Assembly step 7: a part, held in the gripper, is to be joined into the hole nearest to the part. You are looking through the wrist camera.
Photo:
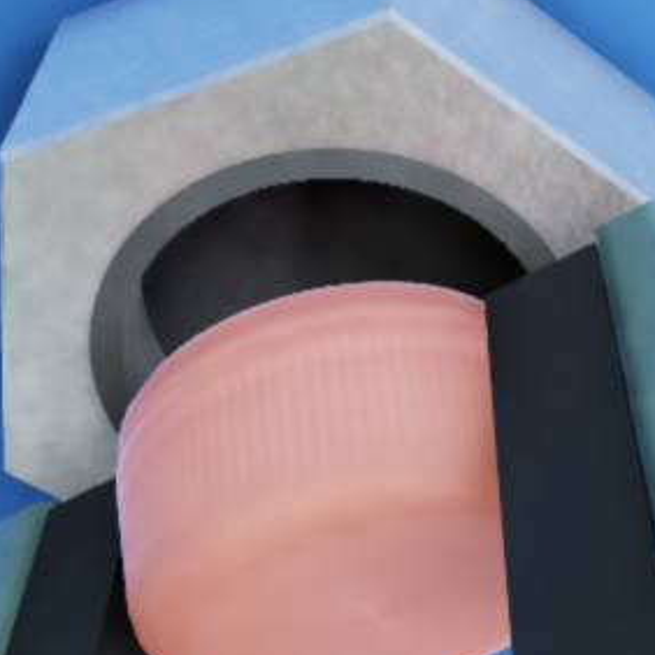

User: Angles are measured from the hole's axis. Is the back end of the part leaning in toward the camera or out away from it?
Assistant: away

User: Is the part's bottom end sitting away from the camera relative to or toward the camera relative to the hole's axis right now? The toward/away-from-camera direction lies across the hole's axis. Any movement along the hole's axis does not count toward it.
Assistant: toward

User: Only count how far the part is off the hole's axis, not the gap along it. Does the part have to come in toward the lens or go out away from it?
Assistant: out

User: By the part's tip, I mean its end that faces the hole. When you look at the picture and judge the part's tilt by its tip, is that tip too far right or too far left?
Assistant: The tip is too far left.

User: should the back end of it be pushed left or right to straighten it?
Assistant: left

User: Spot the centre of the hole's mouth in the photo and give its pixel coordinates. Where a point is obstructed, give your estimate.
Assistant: (339,364)

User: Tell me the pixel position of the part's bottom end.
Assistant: (335,405)

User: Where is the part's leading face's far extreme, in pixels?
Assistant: (317,513)

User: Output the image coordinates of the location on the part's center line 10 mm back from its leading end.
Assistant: (363,541)

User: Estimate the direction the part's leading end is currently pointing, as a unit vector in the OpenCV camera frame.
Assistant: [-0.24, -0.77, 0.59]

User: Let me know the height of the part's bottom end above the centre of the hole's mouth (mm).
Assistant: 7.2 mm

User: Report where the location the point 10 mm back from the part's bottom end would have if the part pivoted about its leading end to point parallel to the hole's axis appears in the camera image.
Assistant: (329,512)

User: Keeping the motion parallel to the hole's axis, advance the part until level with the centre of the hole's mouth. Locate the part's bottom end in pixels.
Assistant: (338,340)
